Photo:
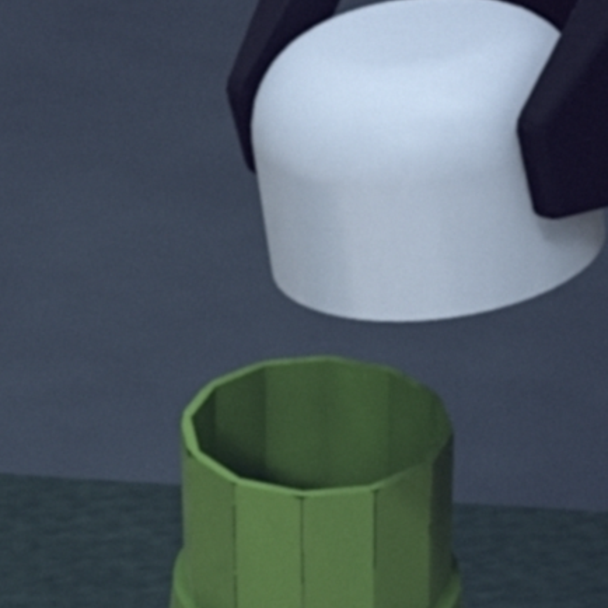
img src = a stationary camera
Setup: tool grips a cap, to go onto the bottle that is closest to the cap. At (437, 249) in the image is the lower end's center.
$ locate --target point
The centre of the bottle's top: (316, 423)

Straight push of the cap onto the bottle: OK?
Not yet. Swing the cap's tail end 8 degrees right and 5 degrees to the near side, pivoting on its lower end. Shift the cap 16.0 mm left and 7.0 mm to the far side. Then slide it straight on.
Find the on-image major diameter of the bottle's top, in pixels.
272
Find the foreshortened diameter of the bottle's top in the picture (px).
140
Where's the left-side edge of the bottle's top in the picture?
(179, 422)
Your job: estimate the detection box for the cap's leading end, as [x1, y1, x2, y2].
[272, 183, 604, 321]
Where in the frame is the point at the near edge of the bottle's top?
(313, 497)
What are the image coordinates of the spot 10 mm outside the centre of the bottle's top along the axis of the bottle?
(315, 360)
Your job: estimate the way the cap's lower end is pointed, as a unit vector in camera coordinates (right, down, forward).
[0.17, 0.90, 0.40]
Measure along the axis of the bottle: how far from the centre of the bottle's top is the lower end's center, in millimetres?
30.9 mm
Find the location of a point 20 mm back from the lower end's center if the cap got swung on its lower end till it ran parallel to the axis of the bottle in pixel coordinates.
(439, 110)
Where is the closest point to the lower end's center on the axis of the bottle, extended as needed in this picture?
(315, 224)
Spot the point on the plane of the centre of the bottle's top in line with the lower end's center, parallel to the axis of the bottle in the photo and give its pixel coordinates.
(433, 451)
